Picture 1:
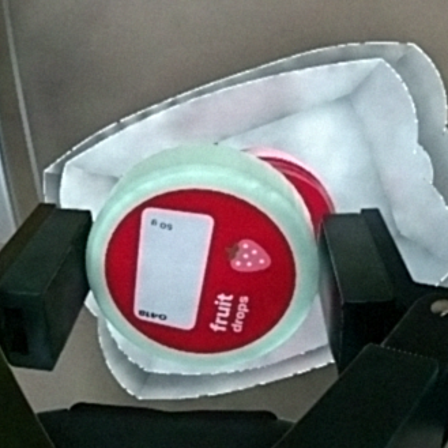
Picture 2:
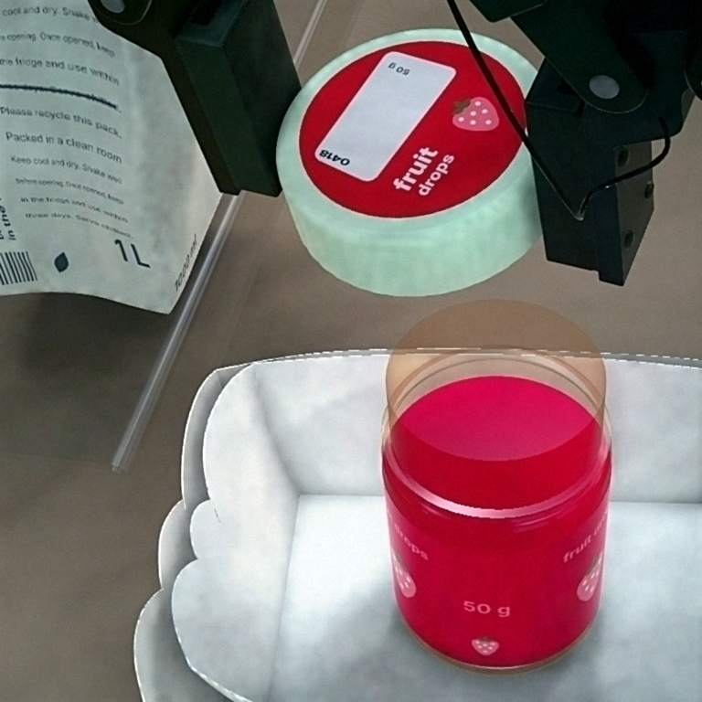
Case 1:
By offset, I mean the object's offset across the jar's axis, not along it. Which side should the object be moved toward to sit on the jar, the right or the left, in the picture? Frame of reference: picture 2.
right

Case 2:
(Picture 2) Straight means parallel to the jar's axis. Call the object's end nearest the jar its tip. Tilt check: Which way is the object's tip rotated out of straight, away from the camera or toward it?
The tip is rotated 11° away from the camera.

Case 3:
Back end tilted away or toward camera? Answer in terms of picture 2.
toward

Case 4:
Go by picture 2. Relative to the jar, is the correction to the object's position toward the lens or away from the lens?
Toward the lens

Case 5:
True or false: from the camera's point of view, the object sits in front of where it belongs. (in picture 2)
False

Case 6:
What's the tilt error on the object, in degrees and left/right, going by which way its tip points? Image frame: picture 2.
7° right

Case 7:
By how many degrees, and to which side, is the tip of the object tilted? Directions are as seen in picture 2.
7° to the right
